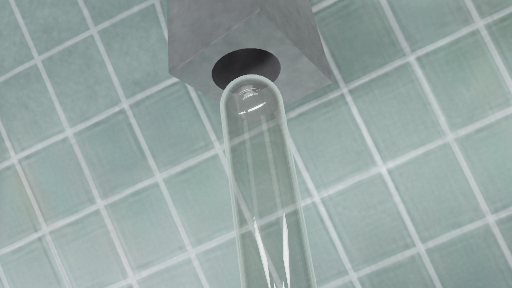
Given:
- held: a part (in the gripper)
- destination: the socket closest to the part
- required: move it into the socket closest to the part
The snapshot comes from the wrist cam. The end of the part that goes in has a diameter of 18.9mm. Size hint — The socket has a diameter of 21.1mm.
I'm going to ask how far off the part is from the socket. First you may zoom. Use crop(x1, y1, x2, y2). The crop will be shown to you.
crop(70, 0, 350, 280)
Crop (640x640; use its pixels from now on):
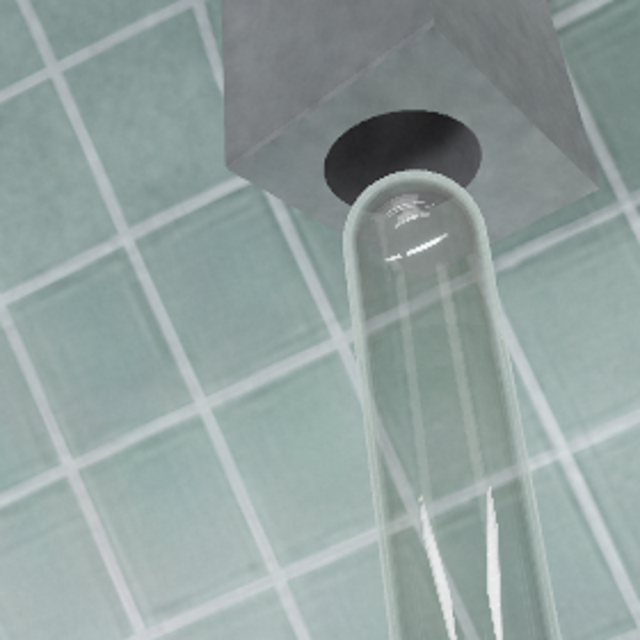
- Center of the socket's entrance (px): [403, 166]
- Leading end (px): [405, 180]
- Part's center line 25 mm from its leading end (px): [432, 355]
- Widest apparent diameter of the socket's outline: 158 px
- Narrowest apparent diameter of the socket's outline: 102 px
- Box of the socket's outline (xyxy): [323, 110, 481, 214]
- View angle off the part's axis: 61°
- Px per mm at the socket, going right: 7.5
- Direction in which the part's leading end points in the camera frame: [-0.14, -0.94, 0.31]
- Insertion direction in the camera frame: [-0.13, -0.88, 0.46]
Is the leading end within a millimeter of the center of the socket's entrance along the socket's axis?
Yes
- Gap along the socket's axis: 0.6 mm
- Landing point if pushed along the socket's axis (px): [405, 176]
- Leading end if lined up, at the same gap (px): [403, 170]
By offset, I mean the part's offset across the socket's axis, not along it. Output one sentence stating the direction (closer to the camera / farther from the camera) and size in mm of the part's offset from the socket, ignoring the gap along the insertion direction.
The part is 2.2 mm farther from the camera.
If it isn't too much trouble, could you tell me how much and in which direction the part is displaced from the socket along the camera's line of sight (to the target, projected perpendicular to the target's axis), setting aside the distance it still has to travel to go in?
2.2 mm away from the camera
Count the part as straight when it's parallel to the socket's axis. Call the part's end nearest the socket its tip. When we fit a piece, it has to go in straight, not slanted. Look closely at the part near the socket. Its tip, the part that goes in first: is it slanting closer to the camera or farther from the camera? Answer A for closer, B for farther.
A
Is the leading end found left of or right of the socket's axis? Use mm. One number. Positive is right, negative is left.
0.0
